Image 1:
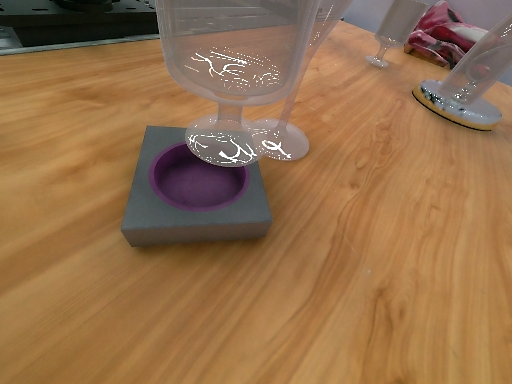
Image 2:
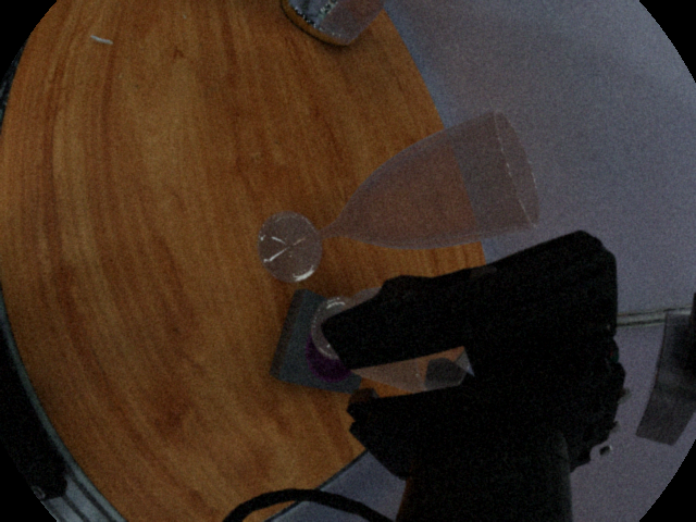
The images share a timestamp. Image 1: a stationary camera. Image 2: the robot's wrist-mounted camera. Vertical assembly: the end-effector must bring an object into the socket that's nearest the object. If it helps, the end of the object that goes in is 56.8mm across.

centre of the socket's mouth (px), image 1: (202, 170)
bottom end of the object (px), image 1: (227, 140)
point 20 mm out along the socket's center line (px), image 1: (201, 148)
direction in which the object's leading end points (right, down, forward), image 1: [-0.17, 0.63, 0.76]
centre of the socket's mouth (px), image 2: (336, 348)
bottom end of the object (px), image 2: (338, 327)
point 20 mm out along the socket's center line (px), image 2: (349, 351)
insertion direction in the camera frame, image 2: [-0.61, 0.12, 0.78]
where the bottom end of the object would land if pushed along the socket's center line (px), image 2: (328, 326)
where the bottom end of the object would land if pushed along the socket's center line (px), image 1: (226, 156)
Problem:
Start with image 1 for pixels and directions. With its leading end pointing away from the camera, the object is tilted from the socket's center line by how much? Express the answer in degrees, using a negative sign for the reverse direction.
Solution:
-1
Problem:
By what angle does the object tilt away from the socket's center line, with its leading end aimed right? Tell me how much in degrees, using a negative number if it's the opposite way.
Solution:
1
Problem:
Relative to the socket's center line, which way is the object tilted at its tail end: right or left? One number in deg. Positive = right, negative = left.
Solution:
-1
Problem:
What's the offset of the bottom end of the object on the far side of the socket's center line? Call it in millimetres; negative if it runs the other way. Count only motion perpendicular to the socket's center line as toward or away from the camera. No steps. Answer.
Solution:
17
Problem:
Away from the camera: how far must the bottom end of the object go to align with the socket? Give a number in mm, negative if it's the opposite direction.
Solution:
-17
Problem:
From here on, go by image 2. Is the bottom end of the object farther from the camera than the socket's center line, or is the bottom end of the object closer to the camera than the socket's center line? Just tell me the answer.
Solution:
closer
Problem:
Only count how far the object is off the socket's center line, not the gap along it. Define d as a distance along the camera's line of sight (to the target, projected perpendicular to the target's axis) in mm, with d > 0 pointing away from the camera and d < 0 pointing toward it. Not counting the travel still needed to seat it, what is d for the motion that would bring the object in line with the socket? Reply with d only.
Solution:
14
